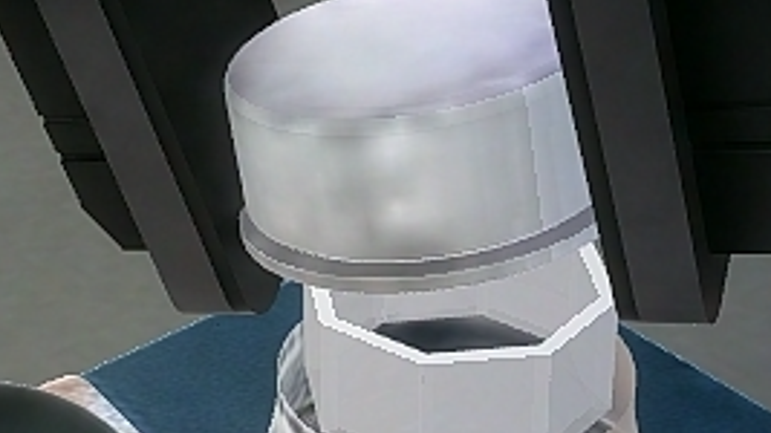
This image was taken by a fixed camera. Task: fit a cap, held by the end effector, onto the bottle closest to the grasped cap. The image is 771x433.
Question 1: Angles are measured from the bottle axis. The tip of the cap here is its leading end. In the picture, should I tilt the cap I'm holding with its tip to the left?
Yes
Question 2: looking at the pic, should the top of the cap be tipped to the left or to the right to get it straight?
right
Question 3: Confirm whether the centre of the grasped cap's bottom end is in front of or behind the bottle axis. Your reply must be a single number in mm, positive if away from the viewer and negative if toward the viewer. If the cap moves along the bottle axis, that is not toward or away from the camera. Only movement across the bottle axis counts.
-1
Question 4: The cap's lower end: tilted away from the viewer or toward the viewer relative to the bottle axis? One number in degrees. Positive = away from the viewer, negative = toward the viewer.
-5.1
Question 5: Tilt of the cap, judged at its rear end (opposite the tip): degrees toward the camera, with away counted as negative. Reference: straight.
-5.1°
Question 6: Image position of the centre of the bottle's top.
(457, 277)
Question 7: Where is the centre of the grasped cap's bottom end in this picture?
(437, 203)
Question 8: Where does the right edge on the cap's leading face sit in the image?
(640, 178)
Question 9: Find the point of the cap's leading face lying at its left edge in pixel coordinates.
(242, 227)
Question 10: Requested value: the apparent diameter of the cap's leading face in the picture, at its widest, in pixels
402
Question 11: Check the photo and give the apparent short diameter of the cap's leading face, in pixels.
164
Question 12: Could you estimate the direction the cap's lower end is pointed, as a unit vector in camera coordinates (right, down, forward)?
[0.19, 0.88, 0.44]
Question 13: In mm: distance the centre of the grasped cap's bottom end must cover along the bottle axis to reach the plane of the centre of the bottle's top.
8 mm
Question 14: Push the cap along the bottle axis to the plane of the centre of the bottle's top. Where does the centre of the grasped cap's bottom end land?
(436, 286)
